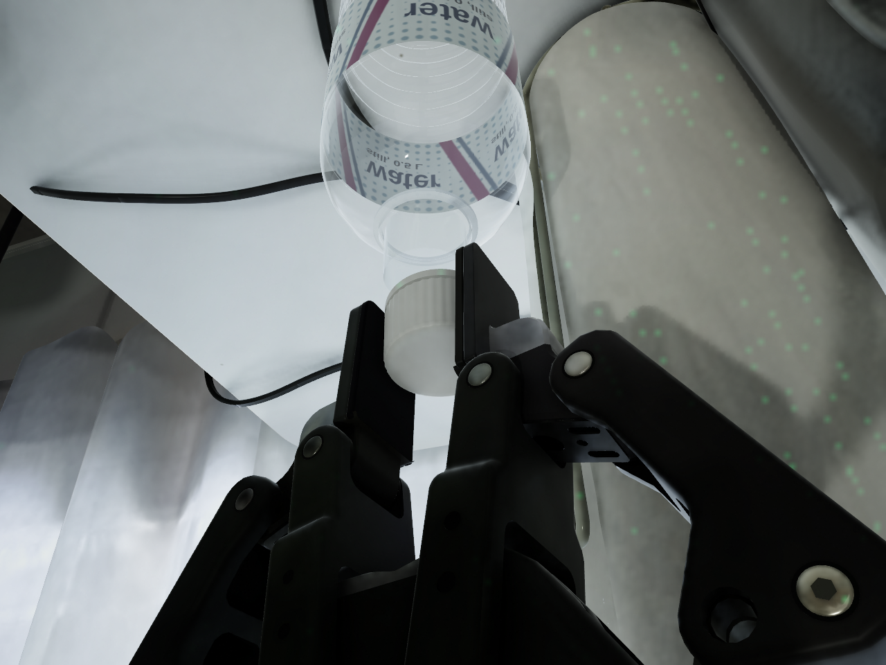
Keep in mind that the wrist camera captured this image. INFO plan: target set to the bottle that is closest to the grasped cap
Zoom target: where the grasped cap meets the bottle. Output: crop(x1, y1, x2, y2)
crop(350, 210, 540, 400)
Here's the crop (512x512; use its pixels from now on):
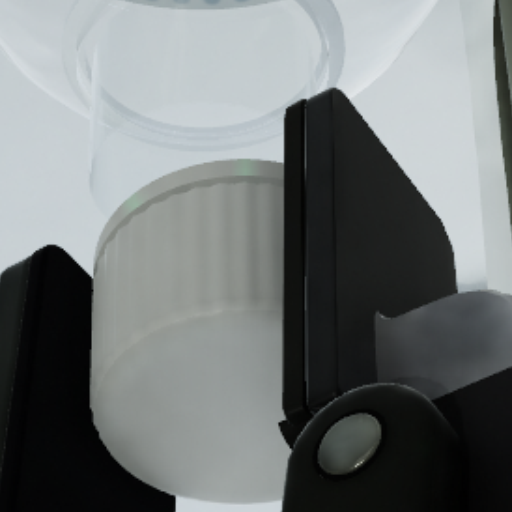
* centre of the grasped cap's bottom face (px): x=240, y=269
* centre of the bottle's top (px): x=203, y=183
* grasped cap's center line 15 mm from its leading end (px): x=244, y=389
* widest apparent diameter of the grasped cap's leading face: 293 px
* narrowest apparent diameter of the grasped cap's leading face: 208 px
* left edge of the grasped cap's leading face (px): x=93, y=272
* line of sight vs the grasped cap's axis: 44.7 degrees
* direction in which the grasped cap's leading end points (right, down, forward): [-0.03, -0.73, 0.69]
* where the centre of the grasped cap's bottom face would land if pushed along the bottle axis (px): x=238, y=198
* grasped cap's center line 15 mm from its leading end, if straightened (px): x=243, y=402
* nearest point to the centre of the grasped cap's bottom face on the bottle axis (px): x=203, y=254
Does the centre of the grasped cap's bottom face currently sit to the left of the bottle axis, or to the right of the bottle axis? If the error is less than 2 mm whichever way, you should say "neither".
right
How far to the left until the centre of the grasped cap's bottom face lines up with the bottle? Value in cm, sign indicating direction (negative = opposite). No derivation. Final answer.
0.3
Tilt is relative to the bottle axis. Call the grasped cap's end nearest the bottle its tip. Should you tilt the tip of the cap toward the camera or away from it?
toward
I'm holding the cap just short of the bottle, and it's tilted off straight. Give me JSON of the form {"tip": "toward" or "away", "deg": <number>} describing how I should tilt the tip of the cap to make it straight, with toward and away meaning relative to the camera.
{"tip": "toward", "deg": 7.2}
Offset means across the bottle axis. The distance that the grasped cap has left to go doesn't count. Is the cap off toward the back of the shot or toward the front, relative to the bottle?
Toward the back
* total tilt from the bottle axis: 7.2 degrees
